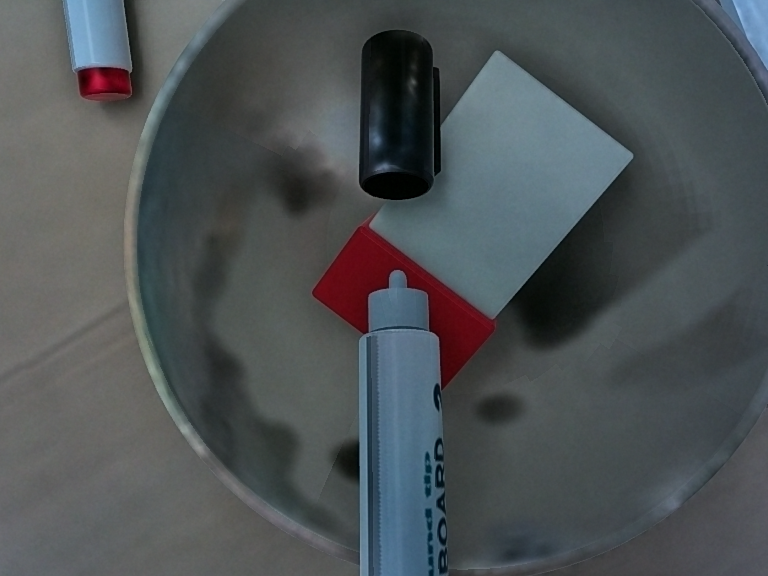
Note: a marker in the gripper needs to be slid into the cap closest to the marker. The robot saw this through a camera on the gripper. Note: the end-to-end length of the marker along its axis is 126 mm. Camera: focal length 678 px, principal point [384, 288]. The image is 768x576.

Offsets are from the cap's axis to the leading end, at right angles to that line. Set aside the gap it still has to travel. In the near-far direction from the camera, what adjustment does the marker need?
Move it nearer the camera.
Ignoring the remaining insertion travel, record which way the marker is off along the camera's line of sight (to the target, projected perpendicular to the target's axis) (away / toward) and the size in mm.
Away, 1.8 mm
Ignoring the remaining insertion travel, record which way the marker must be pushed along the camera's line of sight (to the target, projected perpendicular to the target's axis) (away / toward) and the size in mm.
Toward, 1.8 mm
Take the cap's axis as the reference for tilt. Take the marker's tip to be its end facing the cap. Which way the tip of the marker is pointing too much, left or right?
It points too much to the left.
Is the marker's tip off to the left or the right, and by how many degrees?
The left, 2°
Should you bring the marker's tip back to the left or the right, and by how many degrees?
The right, 2°
